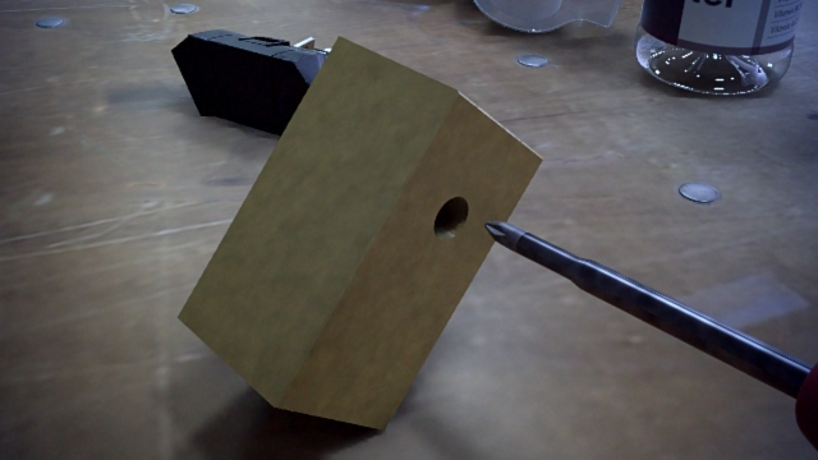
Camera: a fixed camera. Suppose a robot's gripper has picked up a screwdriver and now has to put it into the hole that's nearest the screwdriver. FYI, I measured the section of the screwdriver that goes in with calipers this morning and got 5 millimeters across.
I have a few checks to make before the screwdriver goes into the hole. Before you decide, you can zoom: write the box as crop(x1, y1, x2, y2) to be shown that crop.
crop(430, 130, 640, 340)
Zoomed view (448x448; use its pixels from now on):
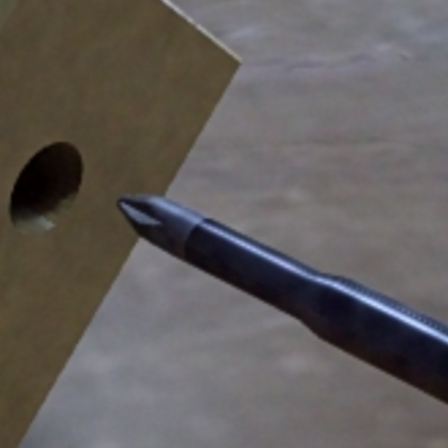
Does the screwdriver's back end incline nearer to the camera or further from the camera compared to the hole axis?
nearer
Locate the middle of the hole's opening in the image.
(46, 188)
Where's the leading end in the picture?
(121, 202)
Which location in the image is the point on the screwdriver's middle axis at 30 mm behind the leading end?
(354, 318)
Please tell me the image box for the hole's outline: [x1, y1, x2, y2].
[9, 141, 83, 235]
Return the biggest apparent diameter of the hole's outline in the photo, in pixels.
103 px
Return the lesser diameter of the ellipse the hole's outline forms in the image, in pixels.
61 px
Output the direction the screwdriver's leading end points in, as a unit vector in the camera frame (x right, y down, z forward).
[-0.66, -0.36, 0.66]
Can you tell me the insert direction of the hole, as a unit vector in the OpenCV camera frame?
[-0.66, -0.41, 0.62]
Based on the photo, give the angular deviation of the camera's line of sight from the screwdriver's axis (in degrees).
53°
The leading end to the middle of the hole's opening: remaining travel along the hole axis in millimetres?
8.8 mm
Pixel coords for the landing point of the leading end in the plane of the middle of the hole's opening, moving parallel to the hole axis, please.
(62, 167)
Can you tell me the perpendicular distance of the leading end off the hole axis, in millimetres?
2.8 mm
